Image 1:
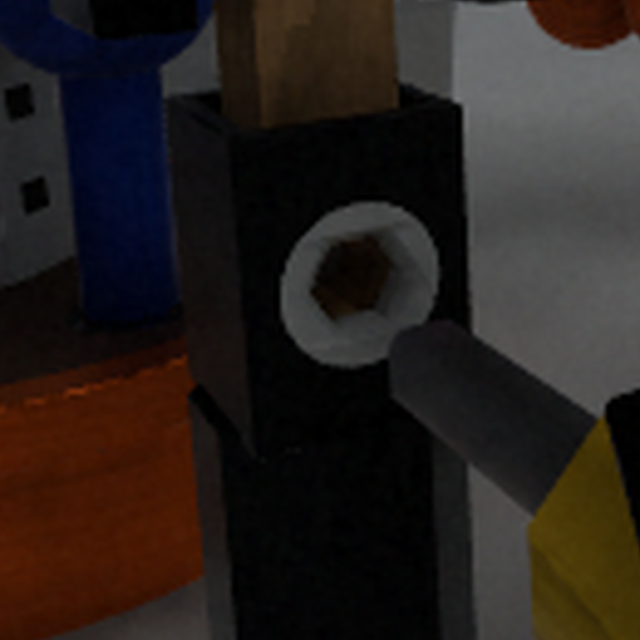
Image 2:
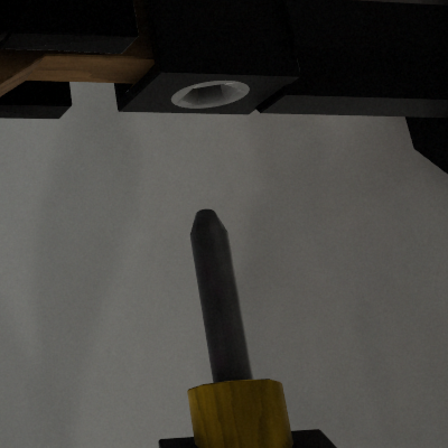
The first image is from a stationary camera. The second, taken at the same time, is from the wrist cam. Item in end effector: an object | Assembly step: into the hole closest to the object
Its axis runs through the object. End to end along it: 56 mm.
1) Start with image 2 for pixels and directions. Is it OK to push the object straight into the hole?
Not yet. Move the object 4.5 mm right and 2.9 mm to the near side. Then slide it straight in.
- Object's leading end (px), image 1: (407, 347)
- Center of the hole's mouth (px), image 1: (362, 284)
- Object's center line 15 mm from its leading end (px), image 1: (517, 430)
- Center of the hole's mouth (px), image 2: (210, 94)
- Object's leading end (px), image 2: (205, 210)
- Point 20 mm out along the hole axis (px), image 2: (231, 205)
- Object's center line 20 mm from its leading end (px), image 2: (225, 331)
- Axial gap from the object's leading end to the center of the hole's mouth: 19.6 mm
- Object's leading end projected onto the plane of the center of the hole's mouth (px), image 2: (186, 103)
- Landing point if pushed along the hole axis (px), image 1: (305, 266)
